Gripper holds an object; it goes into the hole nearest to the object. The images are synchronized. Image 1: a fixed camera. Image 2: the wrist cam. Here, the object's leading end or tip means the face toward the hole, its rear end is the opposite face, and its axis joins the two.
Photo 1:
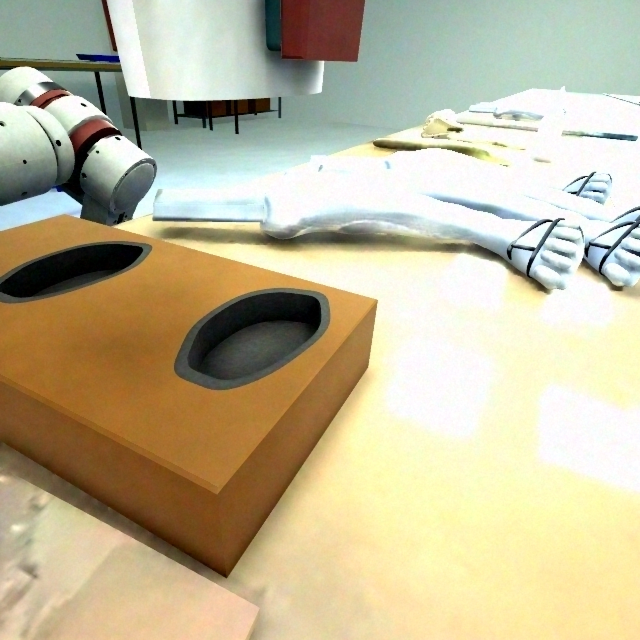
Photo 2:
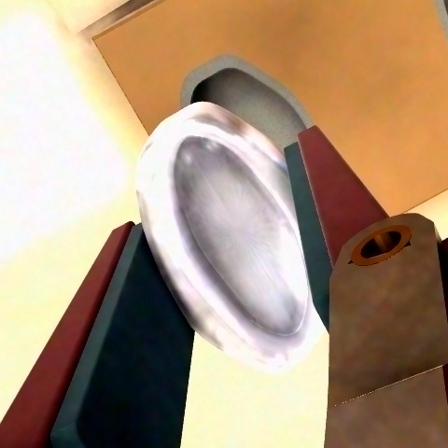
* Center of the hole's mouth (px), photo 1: (259, 327)
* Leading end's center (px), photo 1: (238, 90)
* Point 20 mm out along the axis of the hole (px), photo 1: (258, 262)
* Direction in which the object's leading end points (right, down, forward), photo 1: [-0.03, 0.84, 0.53]
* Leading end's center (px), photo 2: (240, 216)
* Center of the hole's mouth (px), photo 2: (257, 152)
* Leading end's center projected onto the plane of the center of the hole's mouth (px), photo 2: (242, 132)
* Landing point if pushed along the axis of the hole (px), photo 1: (248, 339)
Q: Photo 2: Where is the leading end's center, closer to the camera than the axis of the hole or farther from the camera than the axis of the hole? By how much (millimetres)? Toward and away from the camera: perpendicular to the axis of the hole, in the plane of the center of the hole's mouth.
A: Closer, 6 mm
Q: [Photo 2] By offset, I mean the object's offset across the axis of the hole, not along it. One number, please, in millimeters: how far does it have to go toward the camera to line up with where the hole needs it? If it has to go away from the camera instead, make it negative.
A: -6 mm
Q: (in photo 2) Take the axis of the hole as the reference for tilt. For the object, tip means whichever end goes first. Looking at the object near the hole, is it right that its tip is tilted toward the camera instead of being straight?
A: No
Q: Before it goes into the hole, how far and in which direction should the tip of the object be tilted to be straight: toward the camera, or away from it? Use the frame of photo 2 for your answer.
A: 1.7° toward the camera
